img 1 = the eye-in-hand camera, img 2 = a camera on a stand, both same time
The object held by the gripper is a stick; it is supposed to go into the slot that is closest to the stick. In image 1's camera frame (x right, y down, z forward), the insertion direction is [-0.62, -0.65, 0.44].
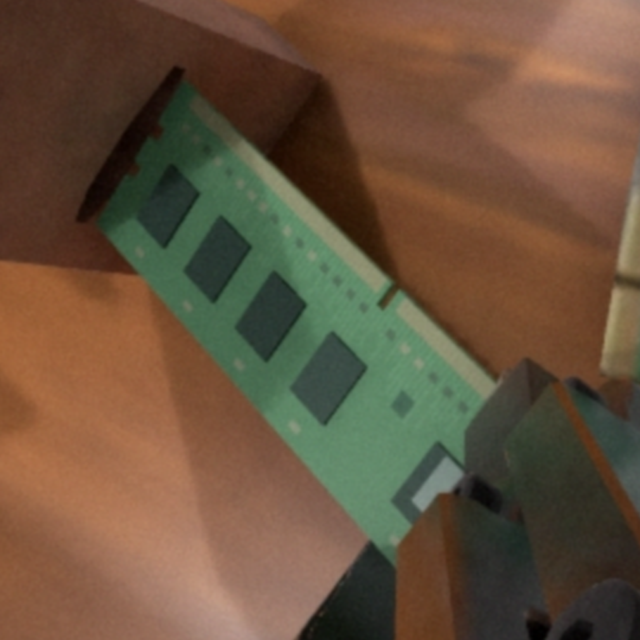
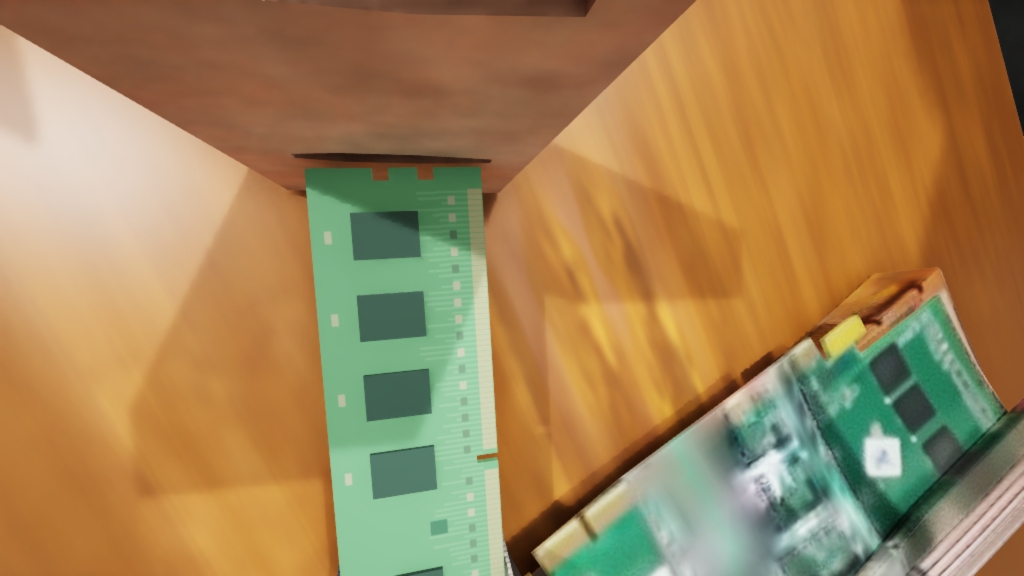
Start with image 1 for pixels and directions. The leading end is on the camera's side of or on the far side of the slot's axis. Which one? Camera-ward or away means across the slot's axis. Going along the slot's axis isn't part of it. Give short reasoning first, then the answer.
Image 1: leading end at (140, 153), slot at (129, 147)
Image 2: leading end at (396, 167), slot at (396, 159)
Let g be the gap along the axis, d the offset away from image 1's camera, and s the offset to the right in image 1
s ≈ 0.7 mm
In image 1 it looks 1.9 mm out along the axis: 0.76 g + 0.65 d = 1.9
In image 2 it looks 1.4 mm out along the axis: 0.97 g + 0.22 d + 0.09 s = 1.4
Solving: g = 1.0 mm, d = 1.8 mm
=> far side

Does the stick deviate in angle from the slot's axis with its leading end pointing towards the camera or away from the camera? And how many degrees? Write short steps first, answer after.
If it were straight, the stick would be seen about 50° from end-on
It's seen about 50° from end-on
Its rear end leans 50 - 50 = 0°
=> 0 deg

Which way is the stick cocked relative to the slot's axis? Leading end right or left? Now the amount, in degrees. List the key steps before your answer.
Leading end at (140, 153)
50 mm back along its center line: (317, 346)
If it were straight, that would be at (311, 352)
The difference has a component of 8.0 px right
At about 6.69 px/mm, that's 8.0 / 6.69 = 1.2 mm
Its rear end leans asin(1.2 / 50) = 1° that way, so its leading end points left
=> 1 deg left

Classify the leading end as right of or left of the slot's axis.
right
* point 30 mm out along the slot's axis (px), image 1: (226, 260)
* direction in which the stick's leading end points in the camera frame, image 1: [-0.64, -0.63, 0.44]
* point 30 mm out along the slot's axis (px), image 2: (402, 331)
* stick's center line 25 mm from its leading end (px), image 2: (404, 307)
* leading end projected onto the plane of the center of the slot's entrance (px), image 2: (396, 161)
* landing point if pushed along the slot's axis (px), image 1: (137, 150)

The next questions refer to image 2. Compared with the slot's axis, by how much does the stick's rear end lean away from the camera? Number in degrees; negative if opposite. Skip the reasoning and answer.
0

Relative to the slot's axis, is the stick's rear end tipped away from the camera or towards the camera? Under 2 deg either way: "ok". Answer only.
ok
